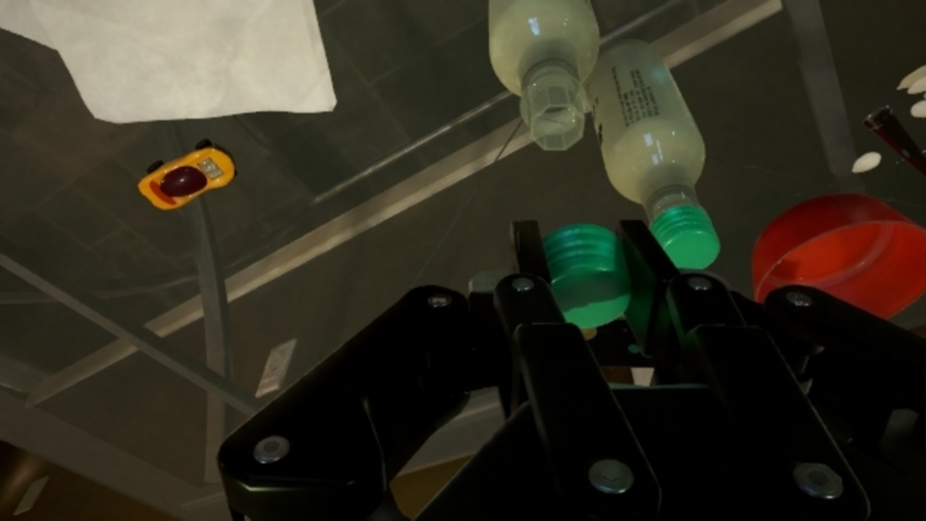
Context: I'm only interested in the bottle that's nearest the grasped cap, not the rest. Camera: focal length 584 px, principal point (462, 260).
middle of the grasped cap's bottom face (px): (577, 255)
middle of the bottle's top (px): (557, 127)
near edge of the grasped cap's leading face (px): (571, 222)
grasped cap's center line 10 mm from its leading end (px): (581, 281)
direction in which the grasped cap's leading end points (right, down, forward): [0.02, -0.71, 0.71]
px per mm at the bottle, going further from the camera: 2.4
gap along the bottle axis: 62 mm
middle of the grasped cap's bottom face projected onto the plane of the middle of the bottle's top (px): (558, 138)

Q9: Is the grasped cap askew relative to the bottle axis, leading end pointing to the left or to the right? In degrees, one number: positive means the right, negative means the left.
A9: 0

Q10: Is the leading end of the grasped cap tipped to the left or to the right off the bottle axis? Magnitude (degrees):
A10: 0°

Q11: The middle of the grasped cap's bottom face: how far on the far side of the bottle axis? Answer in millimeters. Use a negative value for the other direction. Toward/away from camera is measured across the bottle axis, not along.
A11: 5

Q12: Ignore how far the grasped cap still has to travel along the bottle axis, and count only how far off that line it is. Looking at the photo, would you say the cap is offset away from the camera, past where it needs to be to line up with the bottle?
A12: Yes
